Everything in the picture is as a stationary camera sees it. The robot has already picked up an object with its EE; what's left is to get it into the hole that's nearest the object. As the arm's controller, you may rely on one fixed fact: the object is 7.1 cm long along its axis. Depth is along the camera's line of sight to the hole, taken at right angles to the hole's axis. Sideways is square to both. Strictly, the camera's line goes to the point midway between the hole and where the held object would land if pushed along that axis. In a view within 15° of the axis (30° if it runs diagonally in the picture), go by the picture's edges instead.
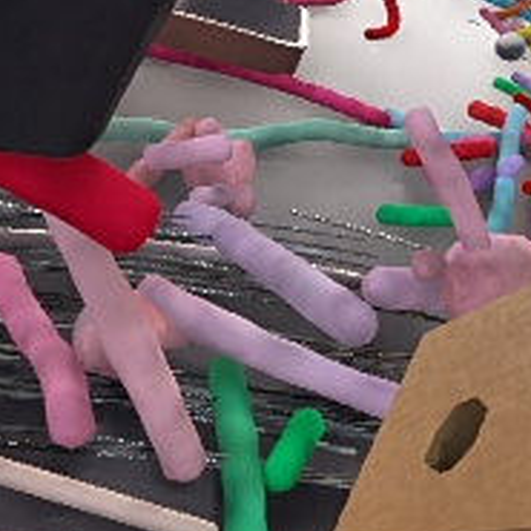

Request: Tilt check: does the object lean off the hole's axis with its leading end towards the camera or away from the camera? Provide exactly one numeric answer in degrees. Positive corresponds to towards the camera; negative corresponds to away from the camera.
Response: -3

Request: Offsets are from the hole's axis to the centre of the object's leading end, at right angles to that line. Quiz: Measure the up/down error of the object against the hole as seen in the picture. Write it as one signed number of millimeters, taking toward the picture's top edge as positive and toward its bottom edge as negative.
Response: +1.2 mm

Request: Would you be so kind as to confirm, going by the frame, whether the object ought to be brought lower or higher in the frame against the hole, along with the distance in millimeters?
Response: Lower, 1.2 mm

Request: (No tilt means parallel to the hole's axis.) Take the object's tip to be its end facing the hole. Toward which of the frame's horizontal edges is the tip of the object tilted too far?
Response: Toward the bottom edge

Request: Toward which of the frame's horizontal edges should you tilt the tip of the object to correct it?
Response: Toward the top edge

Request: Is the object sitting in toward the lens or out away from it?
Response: out
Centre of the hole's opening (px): (454, 435)
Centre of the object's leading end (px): (152, 234)
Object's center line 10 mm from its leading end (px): (60, 175)
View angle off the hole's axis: 66°
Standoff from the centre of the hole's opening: 34.5 mm
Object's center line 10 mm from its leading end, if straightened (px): (57, 181)
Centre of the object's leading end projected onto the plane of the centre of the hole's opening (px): (455, 422)
